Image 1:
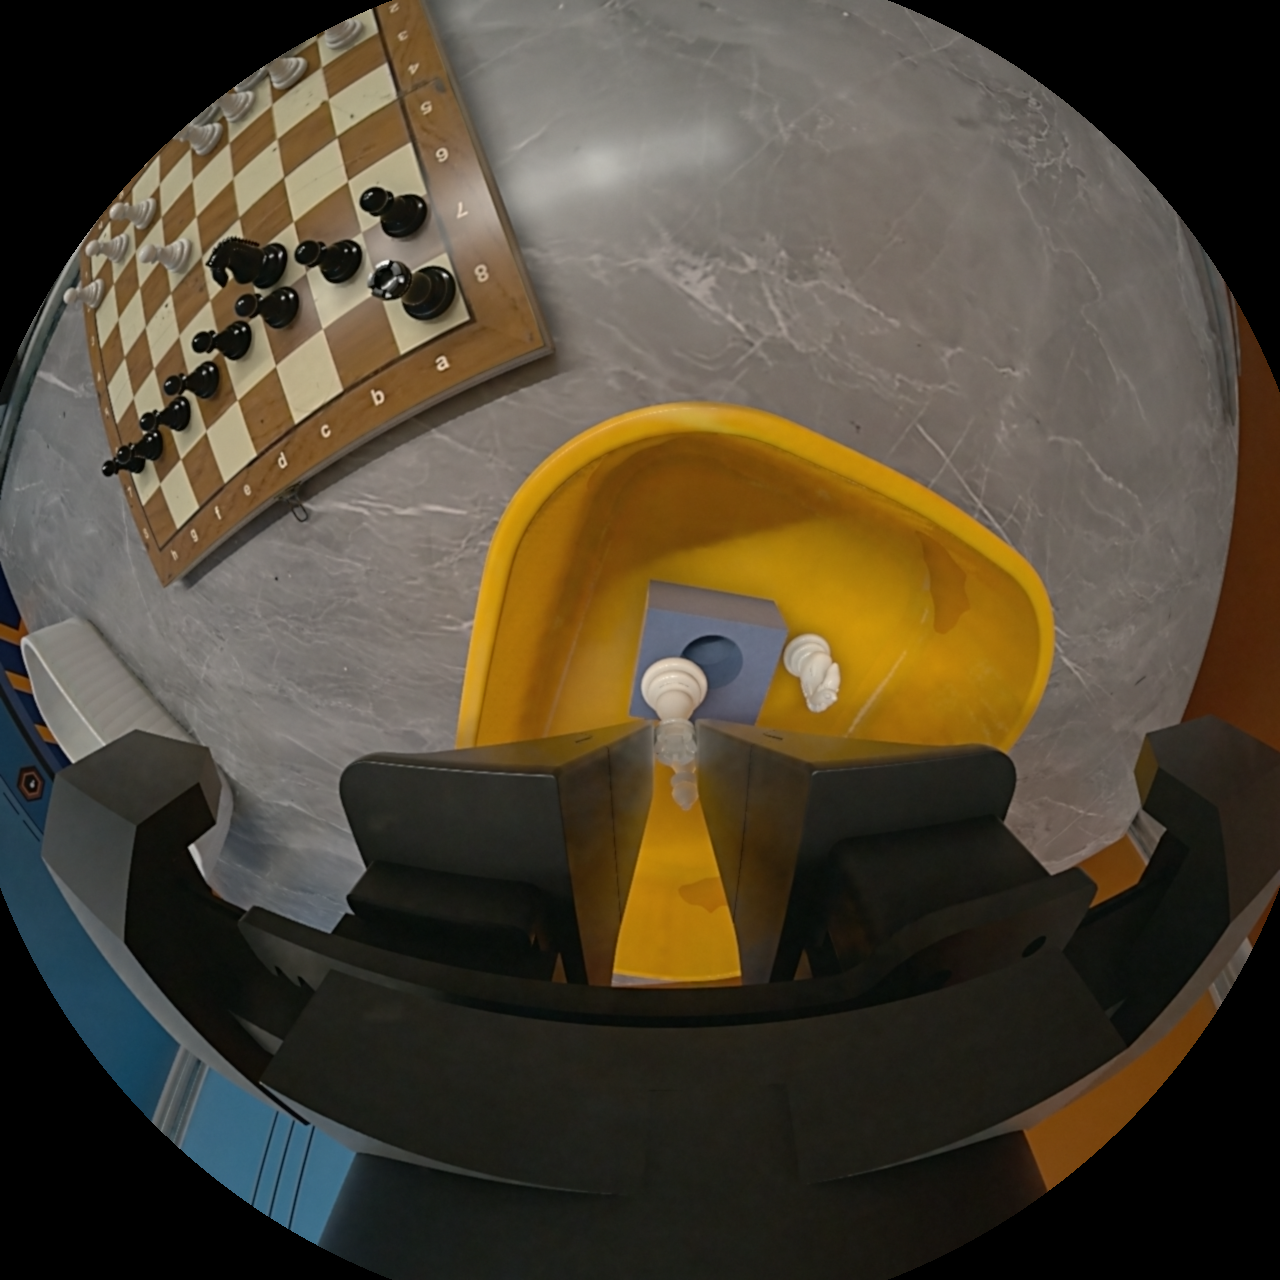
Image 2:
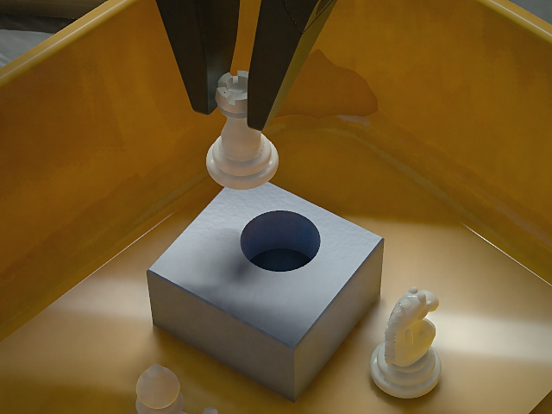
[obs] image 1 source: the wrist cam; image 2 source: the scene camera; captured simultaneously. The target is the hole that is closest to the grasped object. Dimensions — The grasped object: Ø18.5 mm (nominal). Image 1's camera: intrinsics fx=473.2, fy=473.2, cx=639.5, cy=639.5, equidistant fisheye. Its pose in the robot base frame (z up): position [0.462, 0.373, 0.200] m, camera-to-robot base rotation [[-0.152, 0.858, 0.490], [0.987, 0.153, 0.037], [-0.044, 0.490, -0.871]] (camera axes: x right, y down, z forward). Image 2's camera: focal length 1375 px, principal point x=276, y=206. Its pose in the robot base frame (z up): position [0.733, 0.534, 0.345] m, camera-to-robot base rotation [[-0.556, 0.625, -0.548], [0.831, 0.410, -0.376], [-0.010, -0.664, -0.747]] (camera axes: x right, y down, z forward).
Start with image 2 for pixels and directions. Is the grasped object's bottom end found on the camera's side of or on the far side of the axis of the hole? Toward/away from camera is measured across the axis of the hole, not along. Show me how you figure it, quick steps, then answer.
Image 2: leading end at x=242, y=165, hole at x=280, y=240
Image 1: leading end at x=674, y=683, hole at x=711, y=663
Let g be the gap along the axis, d the offset away from image 2's camera, and s the offset to the right in image 2
s ≈ -9.3 mm
In image 2 it looks 19.4 mm out along the axis: 0.65 g + 0.76 d + 0.02 s = 19.4
In image 1 it looks 4.1 mm out along the axis: 0.54 g - 0.82 d - 0.21 s = 4.1
Solving: g = 18.8 mm, d = 9.7 mm
=> far side
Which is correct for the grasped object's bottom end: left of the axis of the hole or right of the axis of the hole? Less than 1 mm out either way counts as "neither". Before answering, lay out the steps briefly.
Leading end at x=242, y=165, hole at x=280, y=240
Gap along the axis ≈ 18.8 mm
Pushed straight in, it lands at x=244, y=213
Its miss has a component of 35.0 px left
Scale that way ≈ 3.78 px/mm
Offset = 35.0 / 3.78 = 9.3 mm
=> left
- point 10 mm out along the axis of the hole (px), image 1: x=713, y=680
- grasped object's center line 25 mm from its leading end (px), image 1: x=675, y=741
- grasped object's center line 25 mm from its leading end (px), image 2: x=238, y=94
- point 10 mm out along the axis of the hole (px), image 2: x=280, y=215
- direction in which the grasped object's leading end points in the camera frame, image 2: [0.02, 0.66, 0.75]
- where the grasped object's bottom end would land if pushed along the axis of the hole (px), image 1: x=673, y=650
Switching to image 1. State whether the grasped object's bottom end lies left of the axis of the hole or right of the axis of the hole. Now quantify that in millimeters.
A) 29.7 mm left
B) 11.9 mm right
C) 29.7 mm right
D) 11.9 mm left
D
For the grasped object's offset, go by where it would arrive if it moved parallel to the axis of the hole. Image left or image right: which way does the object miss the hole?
Image left
